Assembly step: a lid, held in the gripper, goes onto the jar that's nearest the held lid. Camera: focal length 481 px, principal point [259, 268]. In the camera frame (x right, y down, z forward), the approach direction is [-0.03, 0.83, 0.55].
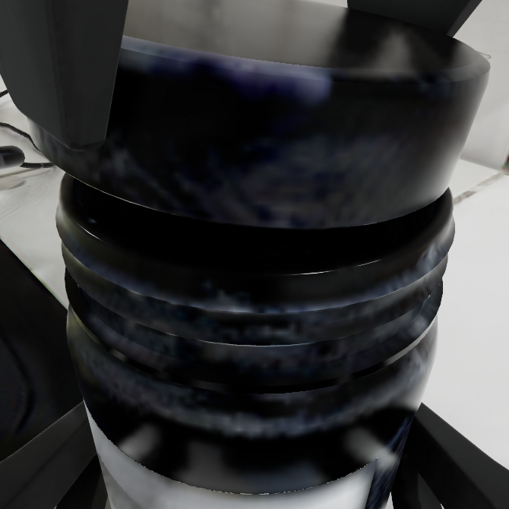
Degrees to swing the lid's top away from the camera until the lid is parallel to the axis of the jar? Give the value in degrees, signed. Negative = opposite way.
+1
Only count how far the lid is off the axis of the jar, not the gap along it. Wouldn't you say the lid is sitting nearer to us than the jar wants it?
No
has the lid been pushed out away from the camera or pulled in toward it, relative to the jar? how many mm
pushed out away from the camera, 8.4 mm
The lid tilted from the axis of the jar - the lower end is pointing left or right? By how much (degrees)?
6 degrees left
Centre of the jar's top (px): [256, 168]
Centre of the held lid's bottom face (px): [247, 128]
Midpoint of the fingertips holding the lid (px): [267, 96]
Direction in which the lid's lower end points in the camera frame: [-0.12, 0.81, 0.57]
